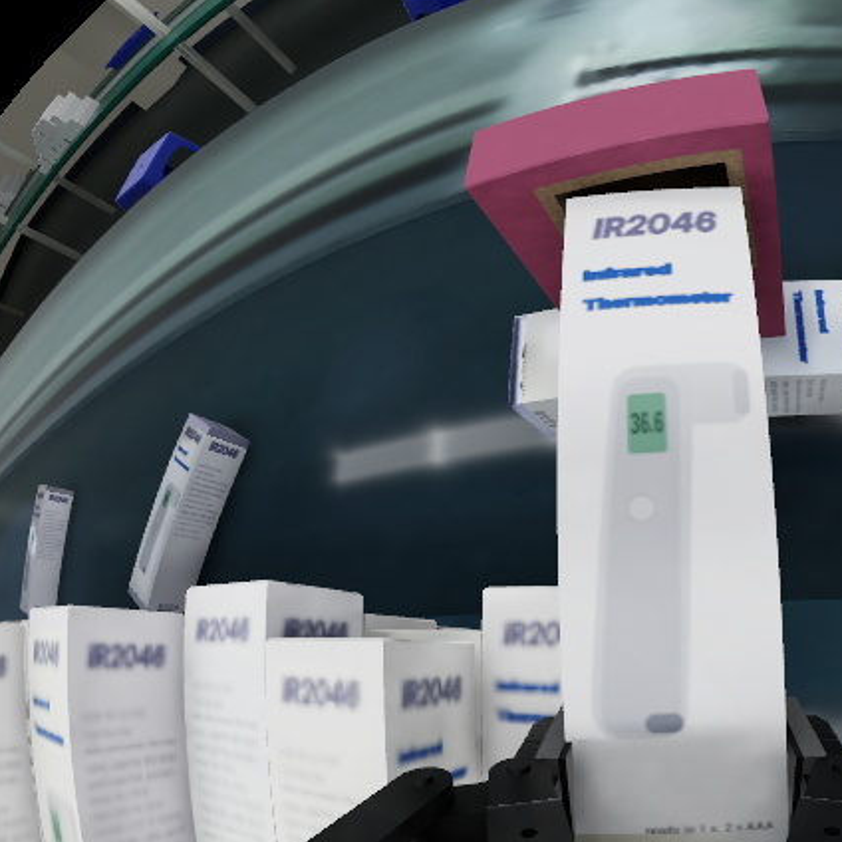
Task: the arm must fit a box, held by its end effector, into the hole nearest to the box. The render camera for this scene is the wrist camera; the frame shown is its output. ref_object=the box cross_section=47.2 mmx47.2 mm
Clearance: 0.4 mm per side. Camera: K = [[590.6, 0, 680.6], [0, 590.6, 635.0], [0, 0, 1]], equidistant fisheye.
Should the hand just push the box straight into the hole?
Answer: No. Roll the box 9° anticlockwise, as seen from its back end. Move the box 2 mm toward the viewer. Then push it straight in.

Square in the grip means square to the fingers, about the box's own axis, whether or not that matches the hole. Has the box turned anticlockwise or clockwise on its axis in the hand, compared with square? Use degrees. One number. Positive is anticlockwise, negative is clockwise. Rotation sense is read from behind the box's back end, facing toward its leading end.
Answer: 1
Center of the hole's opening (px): (656, 227)
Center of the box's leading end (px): (658, 239)
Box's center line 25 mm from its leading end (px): (660, 302)
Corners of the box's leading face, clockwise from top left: (567, 196), (740, 185), (732, 279), (593, 287)
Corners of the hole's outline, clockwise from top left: (554, 195), (725, 162), (743, 261), (604, 282)
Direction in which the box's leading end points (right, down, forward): [-0.04, -1.00, 0.03]
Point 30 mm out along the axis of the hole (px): (661, 303)
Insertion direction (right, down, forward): [-0.06, -1.00, 0.04]
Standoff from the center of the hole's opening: 3 mm
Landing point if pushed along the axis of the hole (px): (657, 231)
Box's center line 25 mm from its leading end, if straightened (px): (661, 302)
